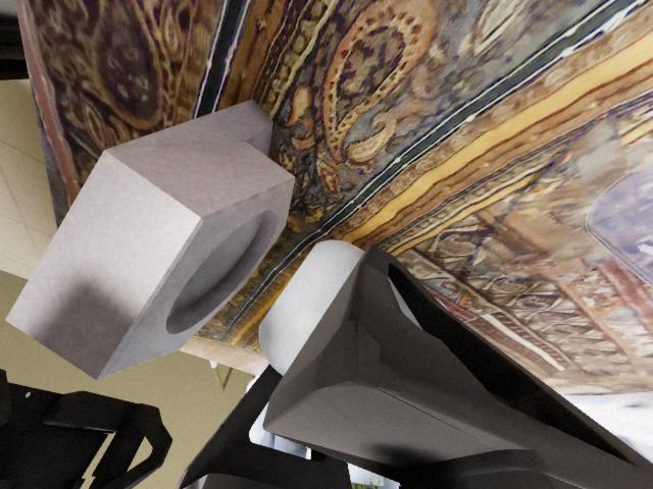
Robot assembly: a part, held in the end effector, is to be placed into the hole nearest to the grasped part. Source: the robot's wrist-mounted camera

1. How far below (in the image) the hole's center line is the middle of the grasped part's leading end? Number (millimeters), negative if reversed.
-9.0

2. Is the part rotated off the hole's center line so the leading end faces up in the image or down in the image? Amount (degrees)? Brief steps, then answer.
Leading end at [289, 282]
20 mm back along its center line: [322, 304]
If it were straight, that would be at [322, 305]
The difference has a component of 0.6 px up in the image
At about 2.05 px/mm, that's 0.6 / 2.05 = 0.3 mm
Its rear end leans asin(0.3 / 20) = 1° that way, so its leading end points down in the image
Answer: down, 1 degree

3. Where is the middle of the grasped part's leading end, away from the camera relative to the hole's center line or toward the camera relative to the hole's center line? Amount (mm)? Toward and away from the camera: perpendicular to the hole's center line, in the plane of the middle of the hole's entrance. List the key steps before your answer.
Leading end at [289, 282], hole at [235, 268]
Gap along the axis ≈ 24.4 mm
Pushed straight in, it lands at [249, 254]
Its miss has a component of 2.1 px away from the camera
Scale that way ≈ 0.54 px/mm
Offset = 2.1 / 0.54 = 3.9 mm
Answer: away, 3.9 mm

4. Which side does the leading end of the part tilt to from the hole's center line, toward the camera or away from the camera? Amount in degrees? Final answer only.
0 degrees

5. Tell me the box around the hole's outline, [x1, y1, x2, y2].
[166, 210, 278, 334]

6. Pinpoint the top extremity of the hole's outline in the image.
[278, 216]

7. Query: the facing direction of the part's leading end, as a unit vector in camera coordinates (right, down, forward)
[-0.82, -0.57, -0.04]

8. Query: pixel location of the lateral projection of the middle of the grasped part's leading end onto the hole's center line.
[278, 298]

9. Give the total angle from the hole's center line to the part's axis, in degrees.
1 degree
